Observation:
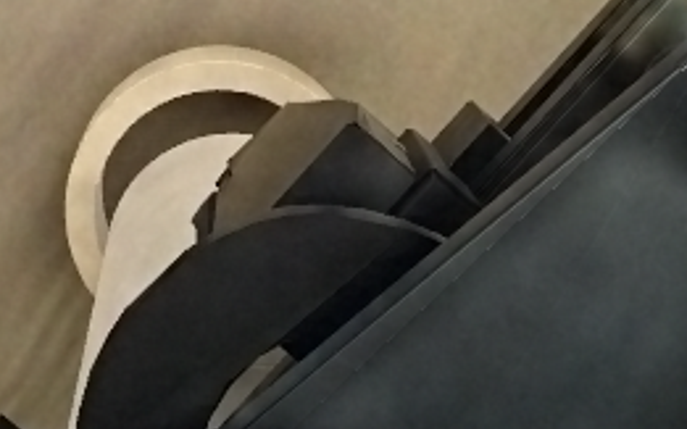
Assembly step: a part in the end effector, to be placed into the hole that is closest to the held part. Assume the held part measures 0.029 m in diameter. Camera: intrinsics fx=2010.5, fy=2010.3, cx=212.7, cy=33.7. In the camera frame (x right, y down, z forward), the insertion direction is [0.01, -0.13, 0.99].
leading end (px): [231, 256]
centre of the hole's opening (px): [218, 212]
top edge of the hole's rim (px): [218, 89]
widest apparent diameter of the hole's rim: 247 px
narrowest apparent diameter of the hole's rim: 240 px
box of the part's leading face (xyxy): [107, 133, 356, 377]
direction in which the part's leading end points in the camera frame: [0.00, -0.13, 0.99]
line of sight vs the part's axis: 14 deg
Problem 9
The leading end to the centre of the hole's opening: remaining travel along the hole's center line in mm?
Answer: Hard to tell from nearly end-on: about 16 to 44 mm. A side view would settle it.
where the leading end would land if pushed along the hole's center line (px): [232, 196]
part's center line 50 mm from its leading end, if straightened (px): [231, 385]
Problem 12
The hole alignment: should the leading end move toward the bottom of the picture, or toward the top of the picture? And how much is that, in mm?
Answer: down, 2 mm
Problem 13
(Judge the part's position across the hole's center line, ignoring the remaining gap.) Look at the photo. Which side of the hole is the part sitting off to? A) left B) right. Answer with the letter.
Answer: B
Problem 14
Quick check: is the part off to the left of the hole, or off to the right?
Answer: It's off to the right.
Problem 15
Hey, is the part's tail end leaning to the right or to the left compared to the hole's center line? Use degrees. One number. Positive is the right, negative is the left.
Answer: 1
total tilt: 1 deg
